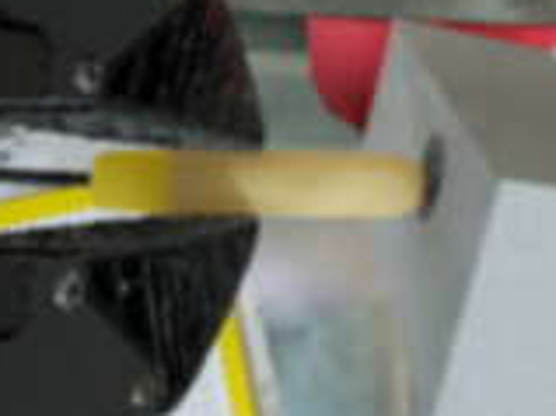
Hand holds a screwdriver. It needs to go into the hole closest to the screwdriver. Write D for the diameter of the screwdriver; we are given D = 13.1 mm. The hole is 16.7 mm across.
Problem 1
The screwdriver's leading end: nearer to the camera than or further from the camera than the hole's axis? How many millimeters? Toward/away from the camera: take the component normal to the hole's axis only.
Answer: Unclear from this view: probably between 10 mm nearer and 3 mm further. A closer look or another angle would help.

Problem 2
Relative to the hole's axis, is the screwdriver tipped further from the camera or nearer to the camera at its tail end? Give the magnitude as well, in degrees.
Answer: 3° nearer

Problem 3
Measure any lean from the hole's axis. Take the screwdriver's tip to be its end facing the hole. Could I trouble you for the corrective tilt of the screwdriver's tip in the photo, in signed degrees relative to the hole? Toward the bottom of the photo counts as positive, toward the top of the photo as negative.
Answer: +7°

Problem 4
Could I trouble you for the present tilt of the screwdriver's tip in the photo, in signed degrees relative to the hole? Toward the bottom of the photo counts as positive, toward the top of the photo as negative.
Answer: -7°
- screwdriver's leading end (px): (416, 185)
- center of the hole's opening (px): (429, 176)
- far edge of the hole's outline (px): (420, 175)
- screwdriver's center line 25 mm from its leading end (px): (296, 183)
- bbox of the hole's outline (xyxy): [418, 138, 442, 215]
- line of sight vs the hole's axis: 75°
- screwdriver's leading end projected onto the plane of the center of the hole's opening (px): (430, 187)
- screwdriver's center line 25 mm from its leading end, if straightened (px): (297, 168)
